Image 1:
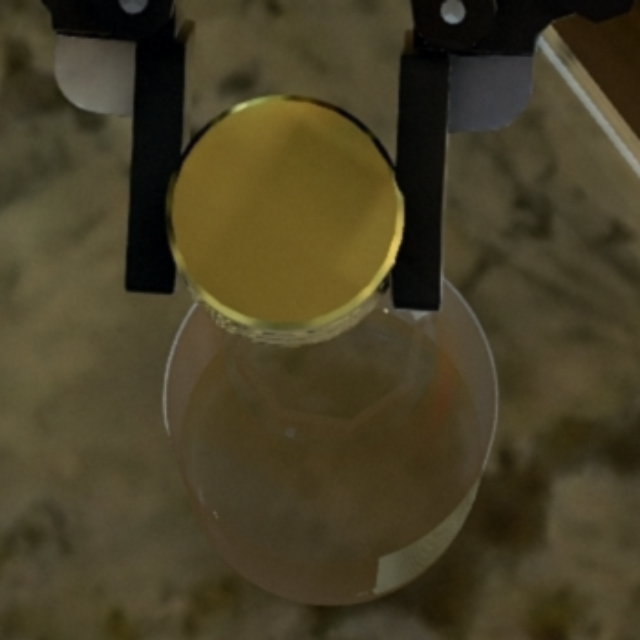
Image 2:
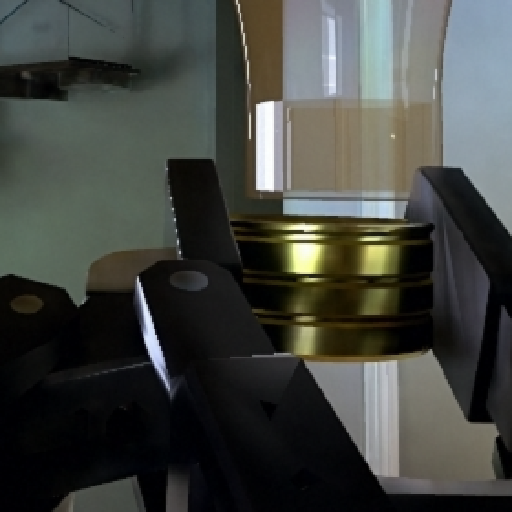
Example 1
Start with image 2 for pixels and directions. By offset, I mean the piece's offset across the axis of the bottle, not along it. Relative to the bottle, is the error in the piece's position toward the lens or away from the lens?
Toward the lens

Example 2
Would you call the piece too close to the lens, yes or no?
Yes

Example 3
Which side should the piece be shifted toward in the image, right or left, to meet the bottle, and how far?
Right, 3.9 mm
